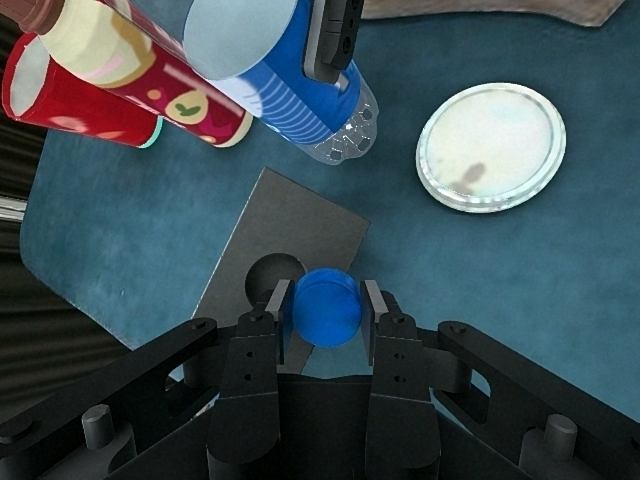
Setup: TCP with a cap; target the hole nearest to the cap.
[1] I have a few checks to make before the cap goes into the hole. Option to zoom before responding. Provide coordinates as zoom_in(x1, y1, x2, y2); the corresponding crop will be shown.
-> zoom_in(210, 190, 420, 400)
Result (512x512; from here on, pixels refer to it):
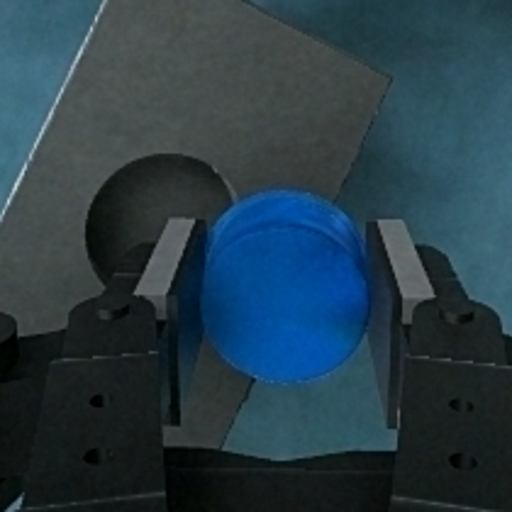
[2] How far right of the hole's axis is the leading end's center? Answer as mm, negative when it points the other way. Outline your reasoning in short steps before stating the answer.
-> Leading end at [285, 267], hole at [167, 233]
Gap along the axis ≈ 20.4 mm
Pushed straight in, it lands at [260, 243]
Its miss has a component of 93.2 px right
Scale that way ≈ 4.51 px/mm
Offset = 93.2 / 4.51 = 20.7 mm
=> +20.7
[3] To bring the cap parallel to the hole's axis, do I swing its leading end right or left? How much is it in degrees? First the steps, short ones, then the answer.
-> Leading end at [285, 267]
10 mm back along its center line: [285, 290]
If it were straight, that would be at [300, 281]
The difference has a component of 14.1 px left
At about 5.21 px/mm, that's 14.1 / 5.21 = 2.7 mm
Its back end leans asin(2.7 / 10) = 16° that way, so its leading end points right
=> left, 16 degrees
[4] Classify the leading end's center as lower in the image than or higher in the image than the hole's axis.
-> lower
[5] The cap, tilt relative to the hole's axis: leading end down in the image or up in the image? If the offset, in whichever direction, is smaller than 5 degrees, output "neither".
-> up
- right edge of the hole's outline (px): [245, 228]
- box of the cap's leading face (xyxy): [203, 188, 368, 341]
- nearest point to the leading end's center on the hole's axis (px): [181, 256]
